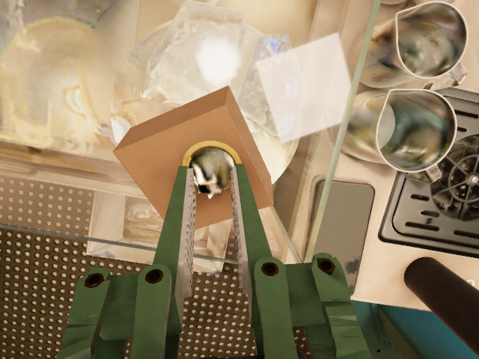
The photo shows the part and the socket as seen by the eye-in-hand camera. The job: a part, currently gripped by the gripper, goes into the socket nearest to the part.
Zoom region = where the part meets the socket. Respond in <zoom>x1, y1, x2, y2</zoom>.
<zoom>160, 120, 260, 220</zoom>
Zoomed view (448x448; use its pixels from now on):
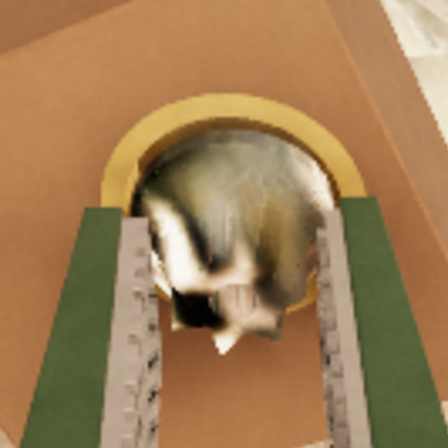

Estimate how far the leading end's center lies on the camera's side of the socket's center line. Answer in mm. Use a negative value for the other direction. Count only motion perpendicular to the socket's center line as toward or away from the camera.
+2

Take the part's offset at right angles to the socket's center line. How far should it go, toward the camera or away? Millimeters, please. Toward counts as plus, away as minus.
-2 mm

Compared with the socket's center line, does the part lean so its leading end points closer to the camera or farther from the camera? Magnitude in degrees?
closer, 3°

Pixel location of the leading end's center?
[232, 214]

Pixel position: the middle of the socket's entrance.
[234, 212]

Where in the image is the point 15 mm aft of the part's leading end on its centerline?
[234, 286]

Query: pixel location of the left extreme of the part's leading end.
[129, 202]

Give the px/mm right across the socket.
7.5

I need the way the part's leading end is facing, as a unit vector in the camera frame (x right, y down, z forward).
[-0.08, -0.62, 0.78]

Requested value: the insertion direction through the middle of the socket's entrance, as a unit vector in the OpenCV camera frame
[0.03, -0.56, 0.83]

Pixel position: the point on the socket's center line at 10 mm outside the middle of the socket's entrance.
[226, 253]

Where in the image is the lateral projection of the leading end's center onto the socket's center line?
[232, 225]

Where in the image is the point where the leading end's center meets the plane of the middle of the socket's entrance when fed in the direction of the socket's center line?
[234, 202]
